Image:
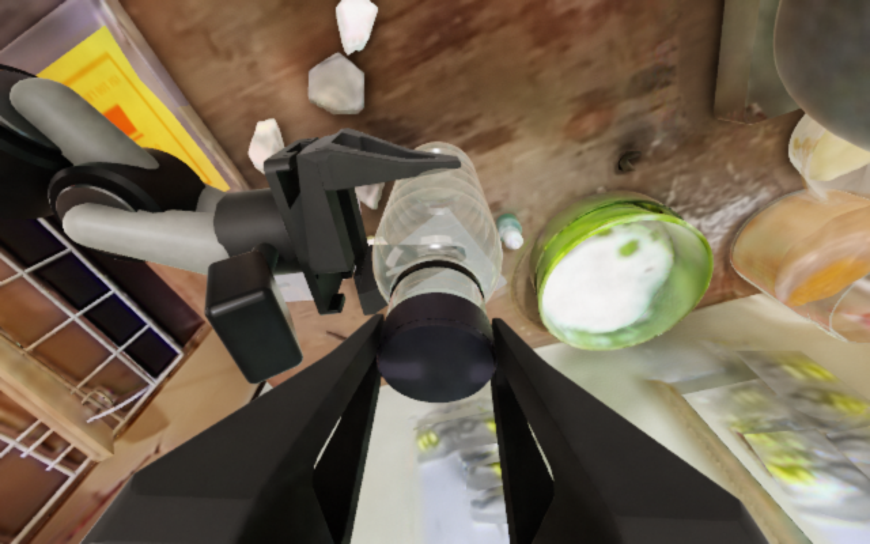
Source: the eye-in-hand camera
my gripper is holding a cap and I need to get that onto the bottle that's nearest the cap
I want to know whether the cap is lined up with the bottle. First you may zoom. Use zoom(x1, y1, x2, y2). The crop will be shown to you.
zoom(330, 230, 520, 420)
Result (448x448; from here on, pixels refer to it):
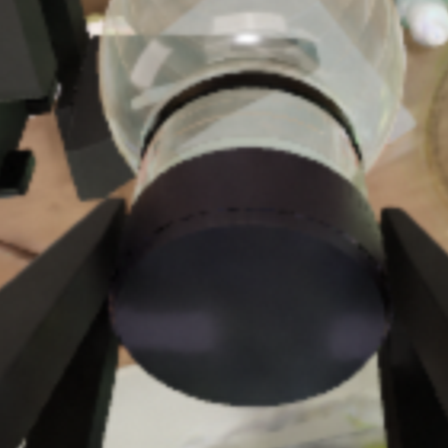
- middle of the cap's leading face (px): [251, 250]
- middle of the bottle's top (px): [250, 231]
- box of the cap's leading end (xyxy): [122, 147, 381, 336]
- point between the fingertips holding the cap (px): [252, 232]
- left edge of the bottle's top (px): [134, 229]
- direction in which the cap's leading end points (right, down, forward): [0.02, -0.54, 0.84]
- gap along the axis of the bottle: 6.2 mm
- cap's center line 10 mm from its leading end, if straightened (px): [250, 301]
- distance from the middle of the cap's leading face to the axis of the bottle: 1.8 mm
